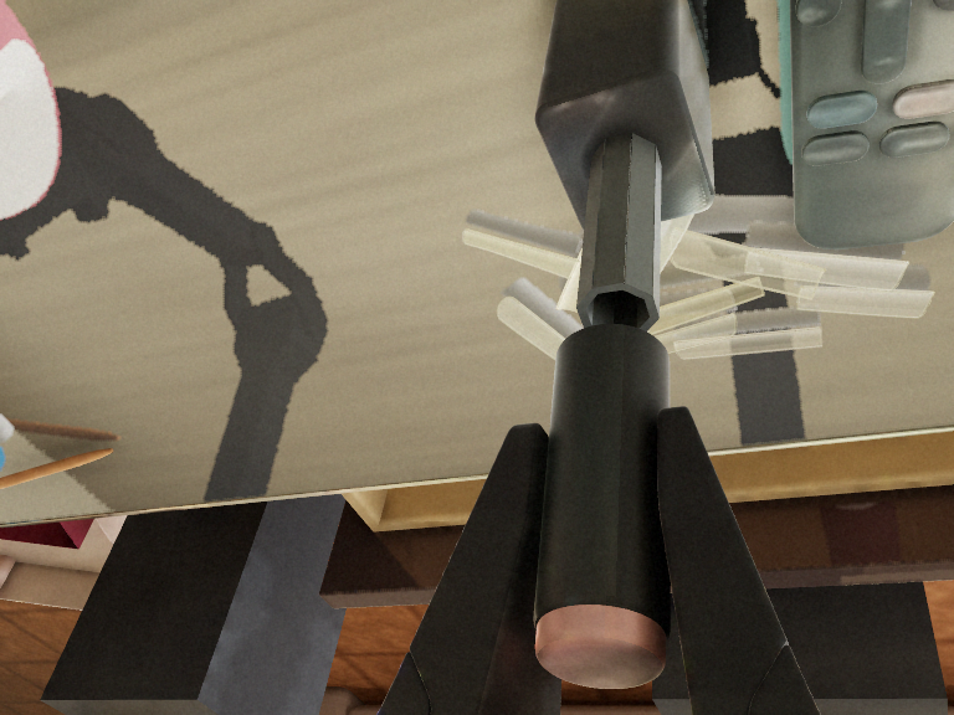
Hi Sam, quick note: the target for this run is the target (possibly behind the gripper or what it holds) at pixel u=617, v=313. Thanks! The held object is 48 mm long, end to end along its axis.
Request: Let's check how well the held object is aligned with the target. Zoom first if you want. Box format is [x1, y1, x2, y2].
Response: [380, 160, 860, 640]
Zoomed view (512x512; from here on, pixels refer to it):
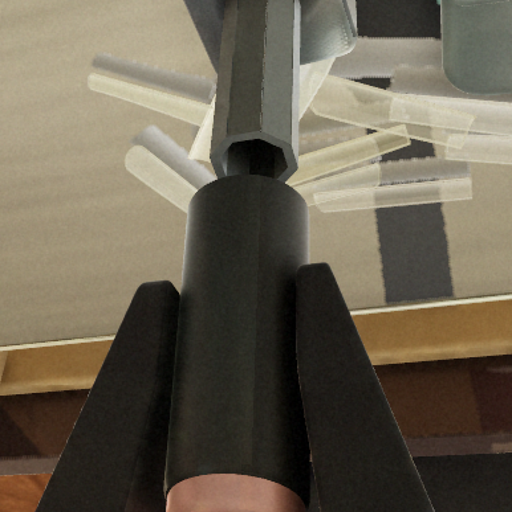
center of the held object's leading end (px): [247, 215]
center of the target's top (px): [253, 163]
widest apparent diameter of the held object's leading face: 122 px
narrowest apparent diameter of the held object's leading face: 79 px
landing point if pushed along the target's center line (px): [250, 173]
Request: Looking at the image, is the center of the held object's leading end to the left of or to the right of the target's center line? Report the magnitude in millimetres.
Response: 0.4 mm left
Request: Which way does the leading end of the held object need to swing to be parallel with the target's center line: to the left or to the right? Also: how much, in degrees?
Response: 1 degree right
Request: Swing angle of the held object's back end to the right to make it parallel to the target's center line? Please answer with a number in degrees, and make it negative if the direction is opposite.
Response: -1
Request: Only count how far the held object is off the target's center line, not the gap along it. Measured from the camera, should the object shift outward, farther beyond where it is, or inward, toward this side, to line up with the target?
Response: Inward
